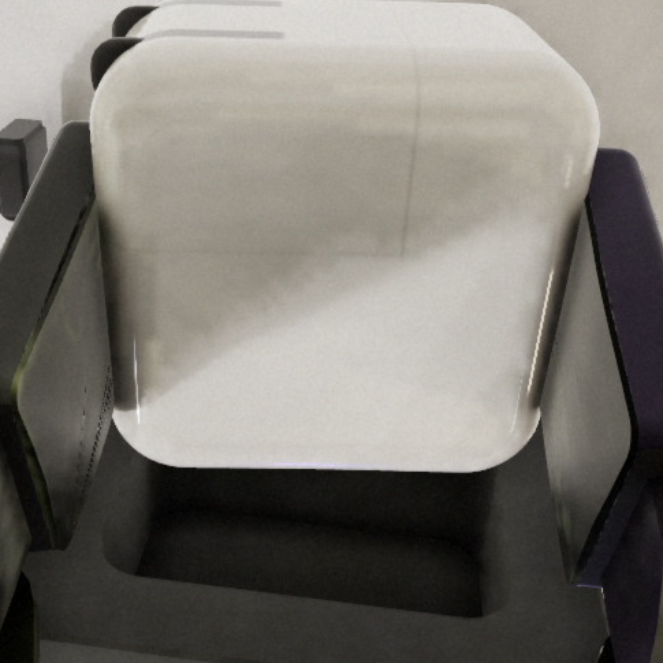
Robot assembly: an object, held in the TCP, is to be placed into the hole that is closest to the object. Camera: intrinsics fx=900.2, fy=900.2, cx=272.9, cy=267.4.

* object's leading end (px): [317, 408]
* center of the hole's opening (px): [310, 498]
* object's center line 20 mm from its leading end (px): [327, 258]
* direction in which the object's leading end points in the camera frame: [-0.03, 0.88, 0.48]
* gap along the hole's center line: 13.8 mm
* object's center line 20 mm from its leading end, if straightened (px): [326, 257]
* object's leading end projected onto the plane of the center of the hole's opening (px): [311, 497]
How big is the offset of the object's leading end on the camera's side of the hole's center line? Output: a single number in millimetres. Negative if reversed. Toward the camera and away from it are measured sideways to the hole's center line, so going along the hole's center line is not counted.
-0.2
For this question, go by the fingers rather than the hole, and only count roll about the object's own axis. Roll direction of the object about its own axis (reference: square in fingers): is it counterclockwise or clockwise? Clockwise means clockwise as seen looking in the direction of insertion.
counterclockwise
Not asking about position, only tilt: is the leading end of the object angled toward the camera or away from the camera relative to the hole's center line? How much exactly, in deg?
0.8° away
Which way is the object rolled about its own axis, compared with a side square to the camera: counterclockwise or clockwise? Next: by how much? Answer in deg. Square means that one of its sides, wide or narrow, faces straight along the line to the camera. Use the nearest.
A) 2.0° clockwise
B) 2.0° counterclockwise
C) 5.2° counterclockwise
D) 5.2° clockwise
C
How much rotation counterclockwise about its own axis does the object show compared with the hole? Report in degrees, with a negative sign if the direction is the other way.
8.2
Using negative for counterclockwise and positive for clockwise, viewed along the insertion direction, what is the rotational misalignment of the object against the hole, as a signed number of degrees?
-8.2°
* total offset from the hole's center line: 0.2 mm
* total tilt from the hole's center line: 0.8°
